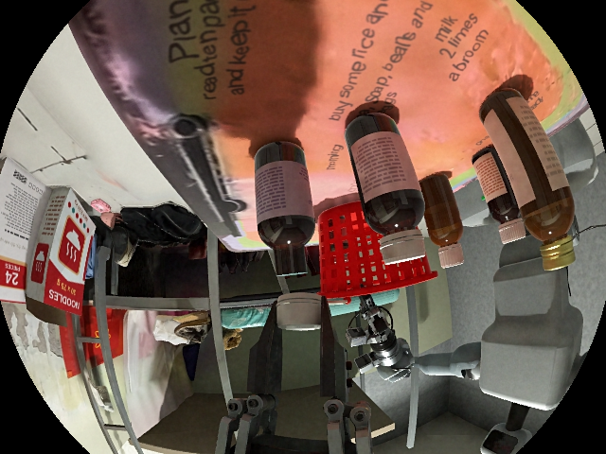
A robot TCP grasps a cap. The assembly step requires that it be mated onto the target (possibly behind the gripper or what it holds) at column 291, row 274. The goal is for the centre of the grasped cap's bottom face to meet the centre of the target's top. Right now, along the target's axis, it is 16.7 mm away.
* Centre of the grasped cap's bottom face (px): (300, 298)
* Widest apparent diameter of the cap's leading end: 45 px
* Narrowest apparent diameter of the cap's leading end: 12 px
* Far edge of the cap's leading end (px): (300, 304)
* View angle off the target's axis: 87°
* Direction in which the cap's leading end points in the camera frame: [-0.01, -0.82, 0.57]
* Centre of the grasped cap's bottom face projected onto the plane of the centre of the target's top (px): (297, 272)
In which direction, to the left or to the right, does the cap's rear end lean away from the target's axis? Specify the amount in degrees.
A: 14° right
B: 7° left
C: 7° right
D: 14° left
B
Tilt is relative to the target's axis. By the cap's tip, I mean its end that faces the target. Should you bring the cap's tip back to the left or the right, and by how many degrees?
The left, 7°
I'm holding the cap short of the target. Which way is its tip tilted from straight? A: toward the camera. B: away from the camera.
B
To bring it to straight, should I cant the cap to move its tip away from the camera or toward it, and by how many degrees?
Tip toward the camera, 19°
